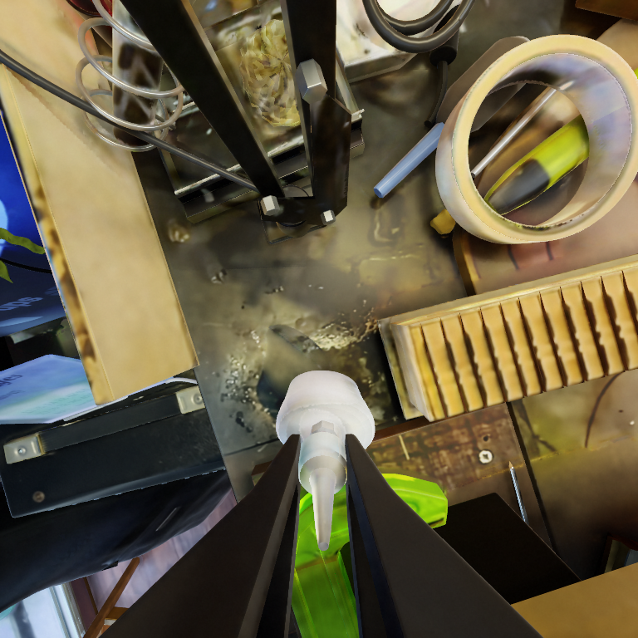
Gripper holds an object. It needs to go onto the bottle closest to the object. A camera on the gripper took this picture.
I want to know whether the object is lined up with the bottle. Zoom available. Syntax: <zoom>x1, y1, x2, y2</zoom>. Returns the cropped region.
<zoom>250, 380, 440, 570</zoom>
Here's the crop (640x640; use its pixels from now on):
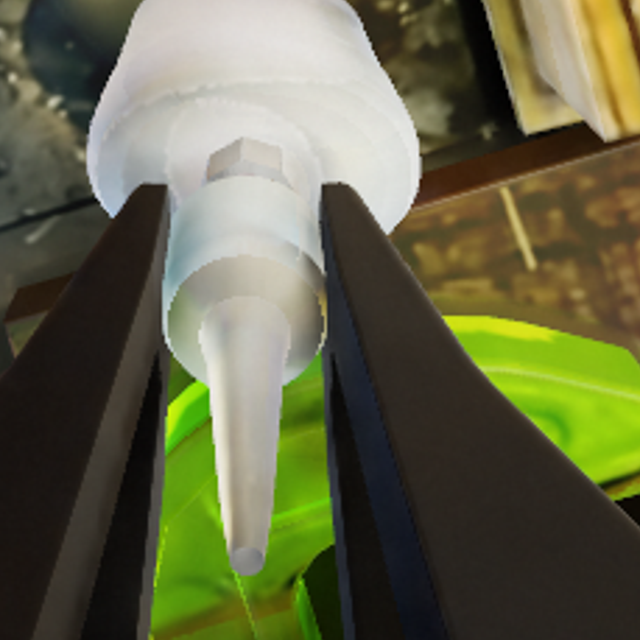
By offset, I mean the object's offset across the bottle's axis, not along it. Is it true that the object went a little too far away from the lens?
No
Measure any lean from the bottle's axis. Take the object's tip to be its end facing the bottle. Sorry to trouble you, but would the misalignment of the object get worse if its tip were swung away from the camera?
No
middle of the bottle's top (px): (249, 211)
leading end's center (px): (244, 248)
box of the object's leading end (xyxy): [165, 175, 324, 319]
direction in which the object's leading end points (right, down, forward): [0.01, -0.19, 0.98]
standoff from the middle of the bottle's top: 15.5 mm
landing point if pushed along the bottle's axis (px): (245, 189)
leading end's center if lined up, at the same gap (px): (249, 274)
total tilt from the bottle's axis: 10 degrees
